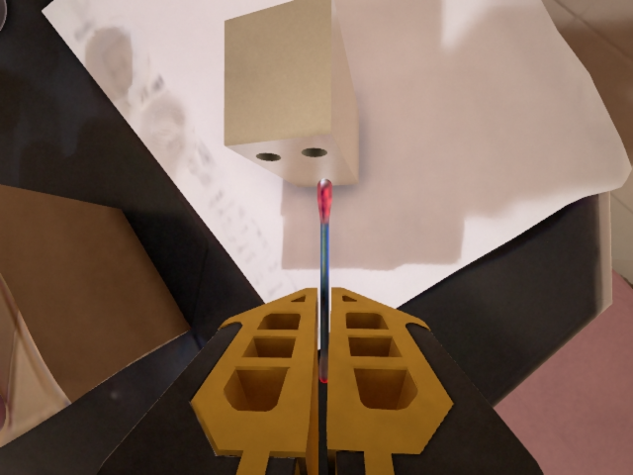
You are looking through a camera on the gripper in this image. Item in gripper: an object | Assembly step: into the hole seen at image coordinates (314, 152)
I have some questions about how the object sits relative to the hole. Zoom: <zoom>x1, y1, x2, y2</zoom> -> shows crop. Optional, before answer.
<zoom>240, 110, 390, 260</zoom>
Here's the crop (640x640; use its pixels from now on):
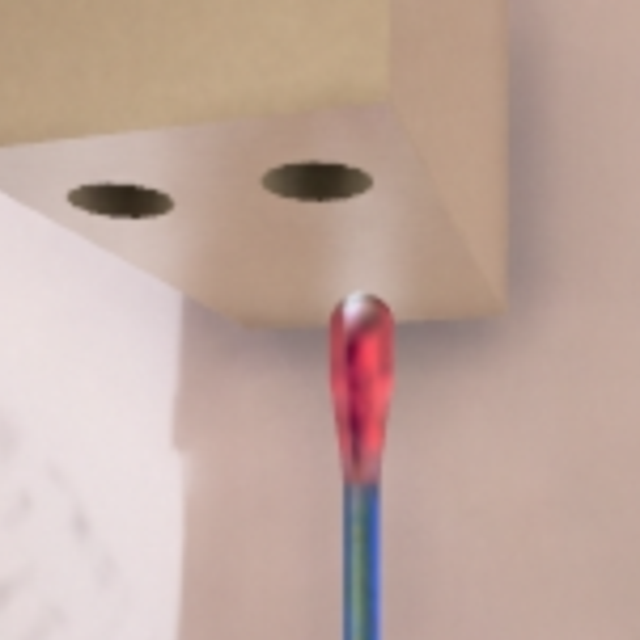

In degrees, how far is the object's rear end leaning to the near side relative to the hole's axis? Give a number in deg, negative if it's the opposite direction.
0

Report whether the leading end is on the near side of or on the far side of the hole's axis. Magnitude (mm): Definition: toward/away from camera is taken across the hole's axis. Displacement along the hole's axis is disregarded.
6.7 mm to the far side

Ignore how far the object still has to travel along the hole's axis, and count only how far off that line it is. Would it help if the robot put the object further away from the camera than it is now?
No

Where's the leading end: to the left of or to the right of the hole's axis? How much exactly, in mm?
4.0 mm right

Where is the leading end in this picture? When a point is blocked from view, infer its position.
[361, 293]

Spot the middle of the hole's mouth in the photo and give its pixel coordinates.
[316, 182]

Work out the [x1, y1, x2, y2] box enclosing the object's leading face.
[334, 286, 388, 299]

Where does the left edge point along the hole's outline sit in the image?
[259, 182]

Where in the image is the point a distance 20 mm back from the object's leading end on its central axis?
[361, 508]

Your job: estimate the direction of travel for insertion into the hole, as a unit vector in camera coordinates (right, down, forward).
[0.01, -1.00, -0.01]

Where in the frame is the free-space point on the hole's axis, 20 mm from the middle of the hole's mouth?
[315, 414]

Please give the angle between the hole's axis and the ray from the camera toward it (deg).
71

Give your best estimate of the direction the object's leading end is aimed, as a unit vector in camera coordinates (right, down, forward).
[0.00, -1.00, 0.00]

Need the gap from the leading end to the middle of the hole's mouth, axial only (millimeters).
7.9

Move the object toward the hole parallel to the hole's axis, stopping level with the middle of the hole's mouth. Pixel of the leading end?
[361, 208]
